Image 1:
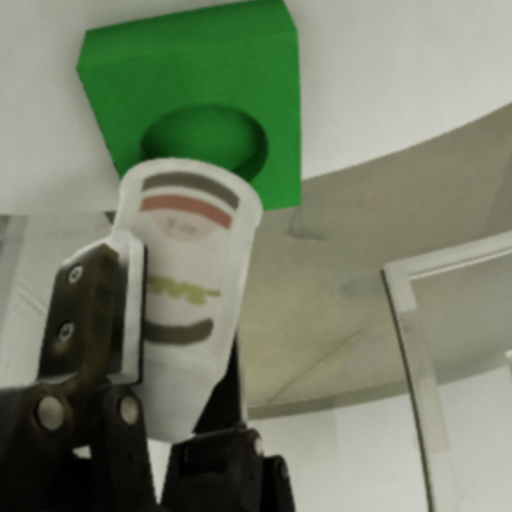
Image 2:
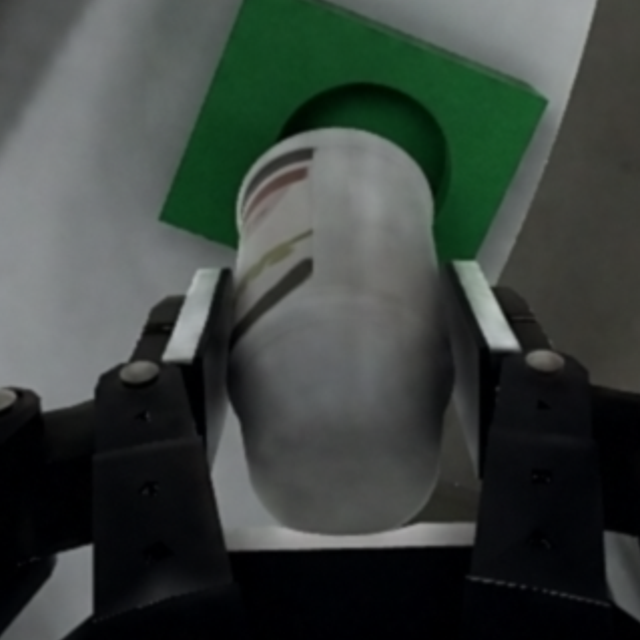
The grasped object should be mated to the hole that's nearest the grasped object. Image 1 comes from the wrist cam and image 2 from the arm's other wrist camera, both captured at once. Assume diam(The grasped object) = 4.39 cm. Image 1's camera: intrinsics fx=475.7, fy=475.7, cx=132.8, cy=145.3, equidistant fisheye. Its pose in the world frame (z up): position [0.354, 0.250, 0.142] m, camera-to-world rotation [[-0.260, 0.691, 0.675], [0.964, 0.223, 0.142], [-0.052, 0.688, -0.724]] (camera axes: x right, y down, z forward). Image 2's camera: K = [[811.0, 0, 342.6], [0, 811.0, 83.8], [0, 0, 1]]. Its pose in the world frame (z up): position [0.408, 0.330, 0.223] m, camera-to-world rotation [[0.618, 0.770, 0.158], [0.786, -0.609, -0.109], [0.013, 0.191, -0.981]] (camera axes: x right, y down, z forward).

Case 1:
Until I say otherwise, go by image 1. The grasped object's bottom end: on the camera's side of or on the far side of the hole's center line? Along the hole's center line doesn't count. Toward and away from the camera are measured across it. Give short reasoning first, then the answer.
Image 1: leading end at (191,199), hole at (203,154)
Image 2: leading end at (335,210), hole at (361,171)
Let g be the gap along the axis, d the offset away from image 1's camera, and s the offset to the right in image 1
s ≈ -4.8 mm
In image 1 it looks 13.3 mm out along the axis: 0.7 g + 0.71 d + 0.01 s = 13.3
In image 2 it looks -6.9 mm across the axis (right is positive): 0.81 d + 0.58 s = -6.9
Solving: g = 24.2 mm, d = -5.1 mm
So: camera's side

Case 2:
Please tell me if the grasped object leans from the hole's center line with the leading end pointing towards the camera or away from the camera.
towards

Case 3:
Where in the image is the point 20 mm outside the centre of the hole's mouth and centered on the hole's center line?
(206,198)

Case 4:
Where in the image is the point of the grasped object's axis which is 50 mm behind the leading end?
(151,358)

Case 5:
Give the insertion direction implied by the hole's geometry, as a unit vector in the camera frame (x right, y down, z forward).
[0.05, -0.69, 0.72]

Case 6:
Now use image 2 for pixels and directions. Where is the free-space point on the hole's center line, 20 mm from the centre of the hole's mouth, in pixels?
(364,196)

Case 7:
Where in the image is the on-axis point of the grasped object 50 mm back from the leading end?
(340,382)

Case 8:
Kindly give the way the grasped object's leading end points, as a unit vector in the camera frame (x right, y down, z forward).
[-0.03, -0.45, 0.89]

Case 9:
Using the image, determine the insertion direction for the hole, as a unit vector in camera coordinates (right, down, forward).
[-0.01, -0.19, 0.98]

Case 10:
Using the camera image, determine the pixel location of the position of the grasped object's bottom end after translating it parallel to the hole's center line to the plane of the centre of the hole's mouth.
(334,177)

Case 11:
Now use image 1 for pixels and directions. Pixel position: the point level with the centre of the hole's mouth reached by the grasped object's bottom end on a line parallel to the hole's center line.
(189,145)

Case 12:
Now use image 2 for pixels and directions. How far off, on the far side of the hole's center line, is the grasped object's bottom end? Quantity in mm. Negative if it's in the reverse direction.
1.3

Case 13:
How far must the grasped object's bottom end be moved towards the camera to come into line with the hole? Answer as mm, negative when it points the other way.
1.3
